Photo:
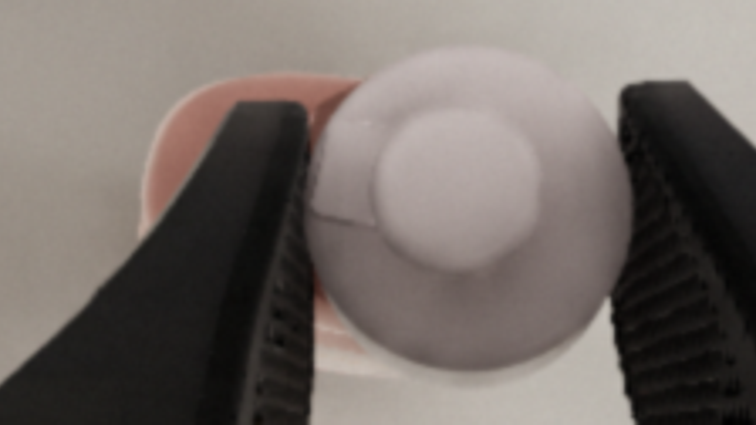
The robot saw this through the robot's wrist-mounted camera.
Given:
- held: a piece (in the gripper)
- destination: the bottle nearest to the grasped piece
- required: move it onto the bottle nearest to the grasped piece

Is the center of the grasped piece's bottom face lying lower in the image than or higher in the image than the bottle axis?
Lower
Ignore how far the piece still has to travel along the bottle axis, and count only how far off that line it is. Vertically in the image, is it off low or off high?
Low
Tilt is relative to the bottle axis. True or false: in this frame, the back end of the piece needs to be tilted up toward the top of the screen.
False
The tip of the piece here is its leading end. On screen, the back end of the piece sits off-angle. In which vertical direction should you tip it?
Down
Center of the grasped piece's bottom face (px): [465, 236]
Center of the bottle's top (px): [407, 172]
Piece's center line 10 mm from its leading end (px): [467, 210]
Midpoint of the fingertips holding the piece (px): [461, 180]
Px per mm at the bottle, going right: 11.0
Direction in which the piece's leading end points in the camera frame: [0.00, 0.39, 0.92]
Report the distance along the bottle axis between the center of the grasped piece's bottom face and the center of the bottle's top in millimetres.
Hard to tell from nearly end-on: probably 0 to 11 mm. A side view would settle it.
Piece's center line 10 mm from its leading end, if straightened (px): [488, 222]
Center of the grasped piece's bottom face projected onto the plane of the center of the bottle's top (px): [453, 244]
